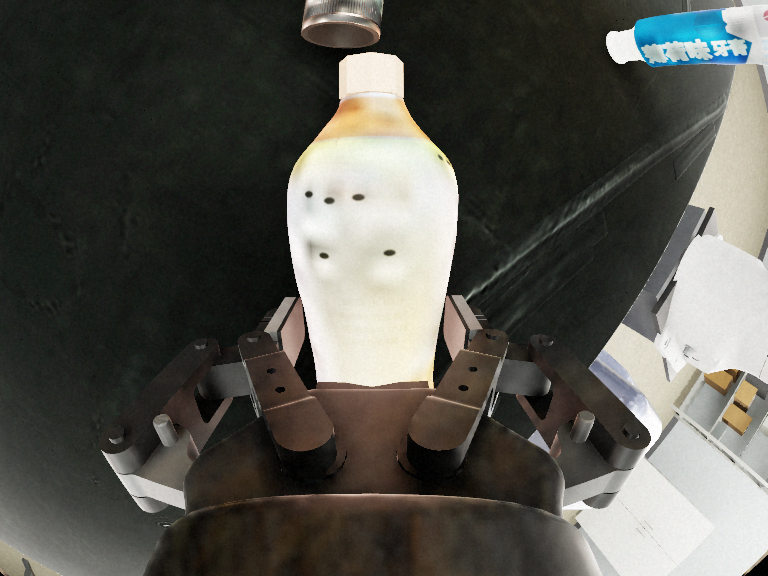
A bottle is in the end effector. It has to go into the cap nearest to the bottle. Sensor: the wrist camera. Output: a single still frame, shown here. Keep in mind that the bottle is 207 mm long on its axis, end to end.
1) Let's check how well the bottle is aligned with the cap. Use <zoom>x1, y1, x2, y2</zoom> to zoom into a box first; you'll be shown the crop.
<zoom>230, 0, 530, 300</zoom>
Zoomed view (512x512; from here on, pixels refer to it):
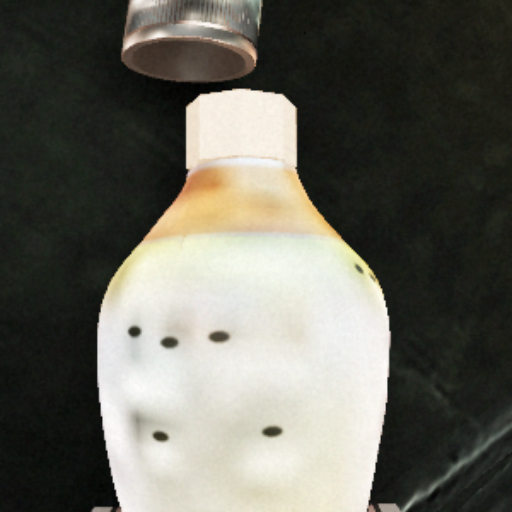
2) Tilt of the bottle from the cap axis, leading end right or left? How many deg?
left, 5 degrees
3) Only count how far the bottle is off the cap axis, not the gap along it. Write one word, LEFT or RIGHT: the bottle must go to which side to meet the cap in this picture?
LEFT
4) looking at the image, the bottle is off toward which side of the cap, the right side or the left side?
the right side
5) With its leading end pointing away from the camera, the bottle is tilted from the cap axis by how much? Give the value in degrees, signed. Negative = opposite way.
1
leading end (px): [240, 105]
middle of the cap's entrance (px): [188, 61]
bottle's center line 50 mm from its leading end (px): [242, 311]
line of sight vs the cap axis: 69 degrees
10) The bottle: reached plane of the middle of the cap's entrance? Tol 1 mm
no
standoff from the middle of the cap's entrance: 10.4 mm
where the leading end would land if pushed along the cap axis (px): [244, 66]
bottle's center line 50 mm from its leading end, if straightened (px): [223, 311]
